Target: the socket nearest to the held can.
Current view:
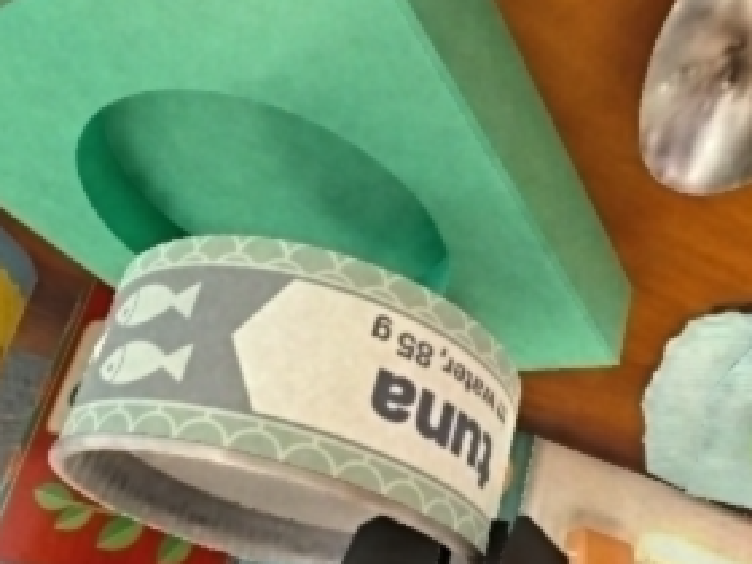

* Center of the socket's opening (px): (265, 238)
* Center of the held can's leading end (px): (322, 358)
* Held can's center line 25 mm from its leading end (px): (280, 501)
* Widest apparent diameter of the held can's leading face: 415 px
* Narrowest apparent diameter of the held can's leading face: 175 px
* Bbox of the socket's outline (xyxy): [76, 89, 449, 335]
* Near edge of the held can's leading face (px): (369, 259)
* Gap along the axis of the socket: 23 mm
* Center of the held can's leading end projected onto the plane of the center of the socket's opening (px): (356, 242)

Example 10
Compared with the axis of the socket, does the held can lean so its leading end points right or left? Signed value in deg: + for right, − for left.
0

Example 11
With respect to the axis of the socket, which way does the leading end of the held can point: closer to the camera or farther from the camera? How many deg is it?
0 degrees

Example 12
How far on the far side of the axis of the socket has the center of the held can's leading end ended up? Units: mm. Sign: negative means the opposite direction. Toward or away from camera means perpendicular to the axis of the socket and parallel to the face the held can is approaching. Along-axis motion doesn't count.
-9

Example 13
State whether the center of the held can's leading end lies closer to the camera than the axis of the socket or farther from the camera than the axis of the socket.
Closer
